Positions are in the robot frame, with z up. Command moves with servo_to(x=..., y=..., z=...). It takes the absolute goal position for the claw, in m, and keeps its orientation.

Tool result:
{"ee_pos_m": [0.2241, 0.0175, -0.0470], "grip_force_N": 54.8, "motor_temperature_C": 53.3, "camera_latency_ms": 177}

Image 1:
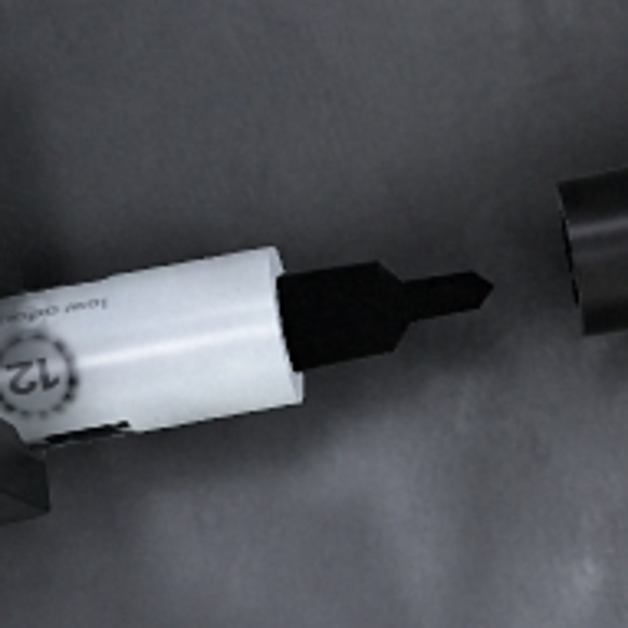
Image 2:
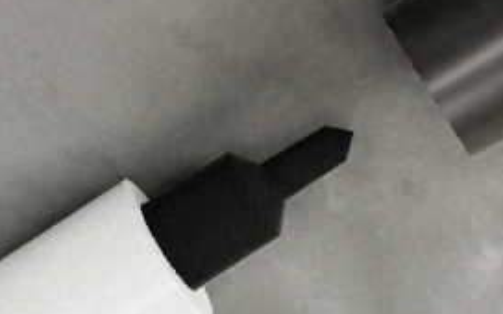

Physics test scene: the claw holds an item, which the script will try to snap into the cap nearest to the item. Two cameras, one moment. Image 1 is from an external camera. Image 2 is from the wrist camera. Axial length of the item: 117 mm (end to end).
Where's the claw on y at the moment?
0.0175 m
